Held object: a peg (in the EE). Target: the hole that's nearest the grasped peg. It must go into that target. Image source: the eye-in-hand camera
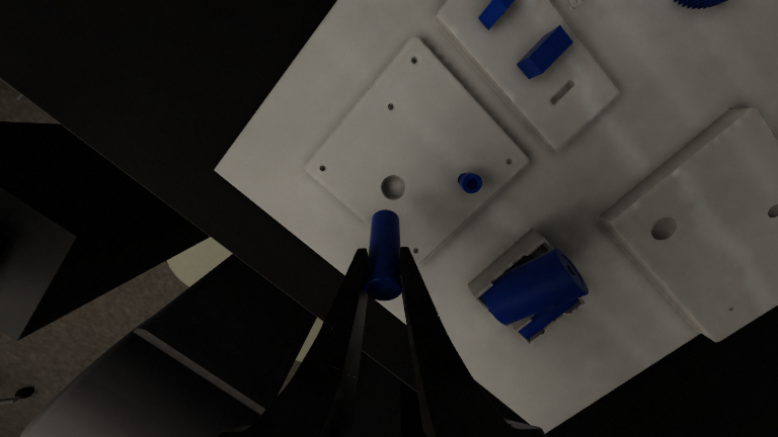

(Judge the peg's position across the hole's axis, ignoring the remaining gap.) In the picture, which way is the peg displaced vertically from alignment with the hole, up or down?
Down
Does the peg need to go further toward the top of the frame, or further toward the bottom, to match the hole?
Further toward the top
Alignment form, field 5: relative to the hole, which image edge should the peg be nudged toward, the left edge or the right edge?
Right edge
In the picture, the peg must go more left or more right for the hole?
More right
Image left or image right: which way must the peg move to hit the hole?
Image right
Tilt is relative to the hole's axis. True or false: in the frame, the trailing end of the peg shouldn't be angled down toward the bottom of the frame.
True
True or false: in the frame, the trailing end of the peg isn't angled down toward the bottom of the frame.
False
